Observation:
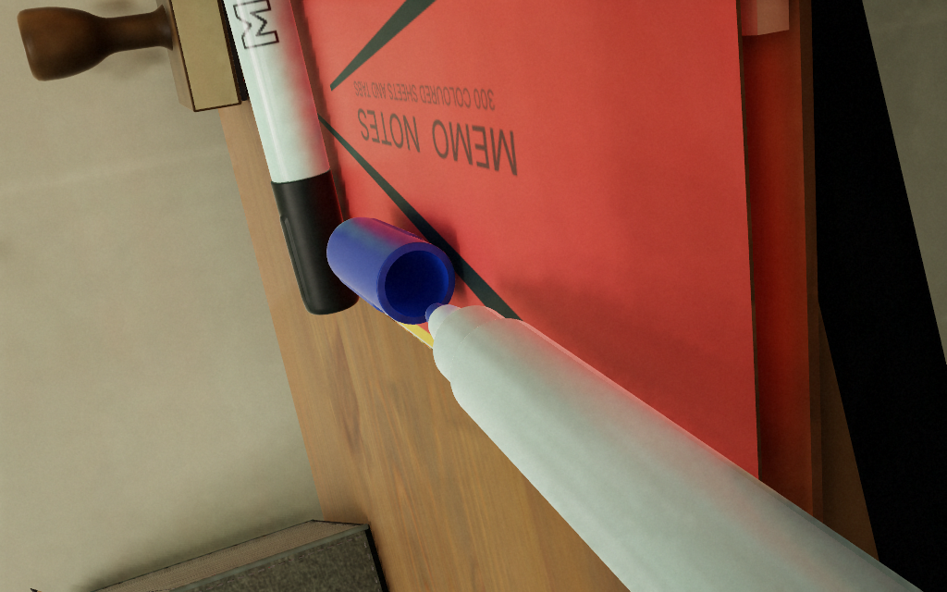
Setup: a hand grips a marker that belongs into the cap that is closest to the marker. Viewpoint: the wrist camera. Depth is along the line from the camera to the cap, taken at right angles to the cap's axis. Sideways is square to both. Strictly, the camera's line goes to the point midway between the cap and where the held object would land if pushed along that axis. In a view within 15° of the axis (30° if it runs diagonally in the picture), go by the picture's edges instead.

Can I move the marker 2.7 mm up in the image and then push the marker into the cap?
No. Swing the marker's back end 3° up in the image and 3° away from the camera, pivoting on its leading end. Then make that move, and guide it straight in.
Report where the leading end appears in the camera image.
(434,313)
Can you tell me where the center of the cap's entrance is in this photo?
(417,284)
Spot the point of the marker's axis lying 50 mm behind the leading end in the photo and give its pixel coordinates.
(568,428)
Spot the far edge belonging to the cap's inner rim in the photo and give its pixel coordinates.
(443,299)
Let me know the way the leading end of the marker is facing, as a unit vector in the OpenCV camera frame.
[-0.34, -0.24, 0.91]
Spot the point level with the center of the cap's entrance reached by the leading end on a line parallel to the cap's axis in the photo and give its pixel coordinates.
(401,291)
